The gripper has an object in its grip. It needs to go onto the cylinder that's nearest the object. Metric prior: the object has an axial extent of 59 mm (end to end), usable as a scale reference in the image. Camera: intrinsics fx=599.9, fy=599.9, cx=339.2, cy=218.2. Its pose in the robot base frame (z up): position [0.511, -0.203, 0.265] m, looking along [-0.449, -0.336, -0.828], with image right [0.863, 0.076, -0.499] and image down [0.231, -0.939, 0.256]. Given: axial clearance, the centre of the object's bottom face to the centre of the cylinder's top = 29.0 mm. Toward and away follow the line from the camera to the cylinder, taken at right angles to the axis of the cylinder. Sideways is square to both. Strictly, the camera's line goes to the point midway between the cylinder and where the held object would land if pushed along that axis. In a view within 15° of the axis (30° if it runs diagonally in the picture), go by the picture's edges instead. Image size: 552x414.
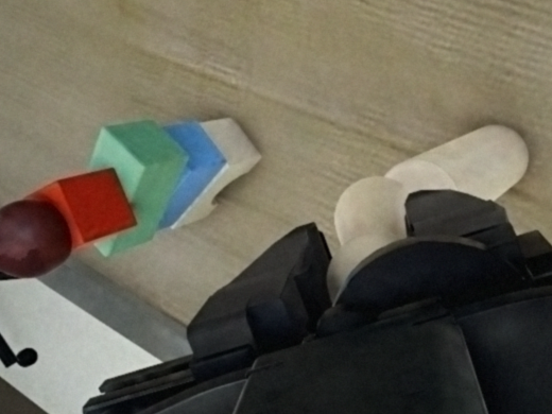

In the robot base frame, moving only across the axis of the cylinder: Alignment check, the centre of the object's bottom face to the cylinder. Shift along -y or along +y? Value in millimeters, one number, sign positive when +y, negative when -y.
-3.5
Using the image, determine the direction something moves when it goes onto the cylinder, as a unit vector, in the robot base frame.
[0.00, 0.00, -1.00]
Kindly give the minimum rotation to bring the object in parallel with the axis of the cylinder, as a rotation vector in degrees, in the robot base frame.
[4, -26, 0]
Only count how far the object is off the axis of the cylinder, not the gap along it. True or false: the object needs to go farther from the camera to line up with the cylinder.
True
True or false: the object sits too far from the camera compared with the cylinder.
False
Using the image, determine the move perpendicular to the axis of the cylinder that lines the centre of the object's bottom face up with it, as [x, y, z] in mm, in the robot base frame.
[0.0, -3.5, 0.0]
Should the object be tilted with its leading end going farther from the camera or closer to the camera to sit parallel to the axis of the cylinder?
Closer
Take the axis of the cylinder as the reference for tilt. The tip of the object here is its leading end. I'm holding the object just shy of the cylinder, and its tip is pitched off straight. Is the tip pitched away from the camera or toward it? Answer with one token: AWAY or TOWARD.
AWAY
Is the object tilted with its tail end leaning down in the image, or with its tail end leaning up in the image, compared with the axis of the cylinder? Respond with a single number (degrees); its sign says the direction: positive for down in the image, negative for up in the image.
+14
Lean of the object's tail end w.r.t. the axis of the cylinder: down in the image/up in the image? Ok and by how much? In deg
Down, 14°
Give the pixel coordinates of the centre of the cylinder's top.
[416, 205]
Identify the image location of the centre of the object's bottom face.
[377, 217]
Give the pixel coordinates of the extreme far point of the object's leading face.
[343, 242]
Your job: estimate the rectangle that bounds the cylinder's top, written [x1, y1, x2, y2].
[376, 161, 459, 247]
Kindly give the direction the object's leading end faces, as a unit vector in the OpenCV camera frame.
[0.06, -0.27, 0.96]
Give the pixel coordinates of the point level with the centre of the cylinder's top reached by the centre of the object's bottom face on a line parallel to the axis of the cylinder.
[417, 194]
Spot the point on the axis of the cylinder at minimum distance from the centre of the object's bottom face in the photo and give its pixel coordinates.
[376, 229]
